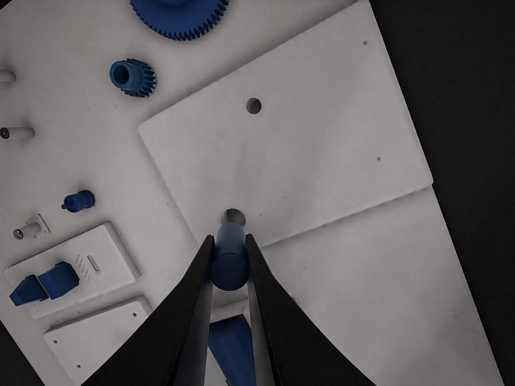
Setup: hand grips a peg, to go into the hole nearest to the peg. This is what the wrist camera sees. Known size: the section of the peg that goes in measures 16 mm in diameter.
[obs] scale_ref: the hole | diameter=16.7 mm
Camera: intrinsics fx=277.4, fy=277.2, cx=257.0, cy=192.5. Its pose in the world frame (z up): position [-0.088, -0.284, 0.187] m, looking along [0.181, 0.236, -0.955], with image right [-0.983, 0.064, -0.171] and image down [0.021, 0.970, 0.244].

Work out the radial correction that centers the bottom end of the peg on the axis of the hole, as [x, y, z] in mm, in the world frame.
[5.1, -0.5, 0.0]
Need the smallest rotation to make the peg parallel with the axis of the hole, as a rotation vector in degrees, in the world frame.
[-5, 15, 0]
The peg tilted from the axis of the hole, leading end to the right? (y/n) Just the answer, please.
no
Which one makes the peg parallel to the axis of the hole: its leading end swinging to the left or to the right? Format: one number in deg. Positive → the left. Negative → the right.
-15
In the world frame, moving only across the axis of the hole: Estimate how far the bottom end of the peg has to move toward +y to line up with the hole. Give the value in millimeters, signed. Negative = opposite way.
0
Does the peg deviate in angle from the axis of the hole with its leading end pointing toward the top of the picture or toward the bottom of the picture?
down
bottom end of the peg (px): [230, 235]
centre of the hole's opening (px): [233, 220]
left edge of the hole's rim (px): [220, 220]
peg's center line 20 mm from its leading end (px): [230, 247]
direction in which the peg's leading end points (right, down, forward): [-0.09, -0.14, 0.99]
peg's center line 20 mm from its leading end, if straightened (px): [220, 251]
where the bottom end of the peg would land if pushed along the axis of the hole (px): [240, 221]
